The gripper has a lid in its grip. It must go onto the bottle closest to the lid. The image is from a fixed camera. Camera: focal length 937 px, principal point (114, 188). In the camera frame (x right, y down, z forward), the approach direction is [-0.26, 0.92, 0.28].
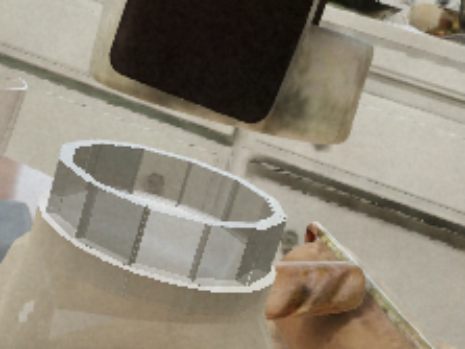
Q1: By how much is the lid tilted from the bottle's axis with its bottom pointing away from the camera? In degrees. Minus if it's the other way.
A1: -5

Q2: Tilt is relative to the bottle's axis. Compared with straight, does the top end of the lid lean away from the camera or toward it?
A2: away

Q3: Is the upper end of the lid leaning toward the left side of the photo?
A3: Yes

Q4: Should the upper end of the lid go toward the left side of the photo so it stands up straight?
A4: No

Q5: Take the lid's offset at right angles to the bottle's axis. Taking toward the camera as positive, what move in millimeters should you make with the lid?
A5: 6 mm

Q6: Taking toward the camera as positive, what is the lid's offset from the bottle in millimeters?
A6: -6 mm

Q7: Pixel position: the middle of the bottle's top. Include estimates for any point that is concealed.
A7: (172, 180)

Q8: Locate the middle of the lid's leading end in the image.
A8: (214, 108)

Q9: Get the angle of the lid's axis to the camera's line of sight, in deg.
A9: 85°

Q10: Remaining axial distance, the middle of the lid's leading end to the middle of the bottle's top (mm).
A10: 11 mm

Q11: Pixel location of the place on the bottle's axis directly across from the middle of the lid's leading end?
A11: (193, 110)

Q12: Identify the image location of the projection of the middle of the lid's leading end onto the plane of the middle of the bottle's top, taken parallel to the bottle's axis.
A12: (193, 176)
